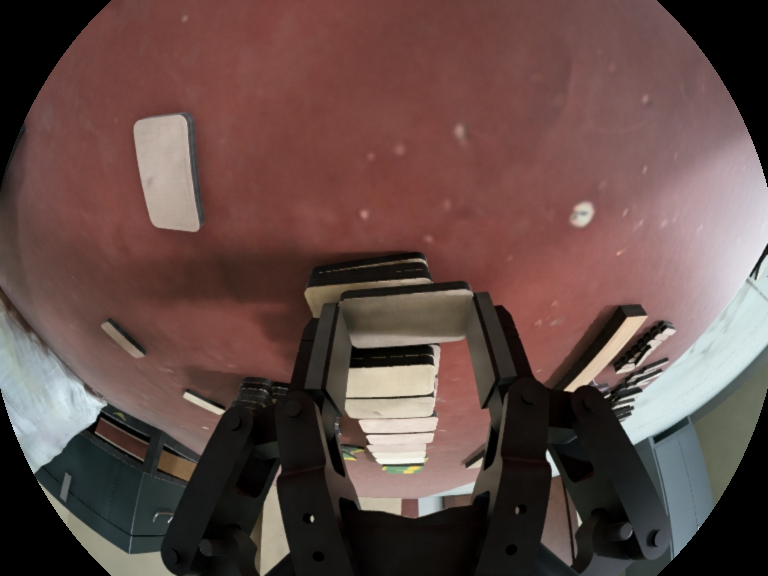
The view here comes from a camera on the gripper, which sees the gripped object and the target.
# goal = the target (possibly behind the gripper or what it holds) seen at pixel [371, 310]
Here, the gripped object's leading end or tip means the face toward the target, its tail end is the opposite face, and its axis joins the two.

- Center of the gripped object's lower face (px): (406,313)
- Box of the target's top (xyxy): [300, 277, 434, 336]
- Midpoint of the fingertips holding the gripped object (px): (407,322)
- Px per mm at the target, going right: 2.6
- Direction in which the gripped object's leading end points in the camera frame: [0.02, -0.66, 0.75]

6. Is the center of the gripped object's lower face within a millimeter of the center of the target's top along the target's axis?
Yes
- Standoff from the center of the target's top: 0.5 mm

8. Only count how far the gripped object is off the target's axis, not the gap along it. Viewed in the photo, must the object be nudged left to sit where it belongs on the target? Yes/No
Yes

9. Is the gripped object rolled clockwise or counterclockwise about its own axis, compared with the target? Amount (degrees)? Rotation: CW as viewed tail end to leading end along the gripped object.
0 degrees

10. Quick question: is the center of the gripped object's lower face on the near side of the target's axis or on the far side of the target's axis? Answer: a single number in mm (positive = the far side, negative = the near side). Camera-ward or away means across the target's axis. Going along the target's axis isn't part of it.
0.8
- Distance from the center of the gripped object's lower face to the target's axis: 13.7 mm
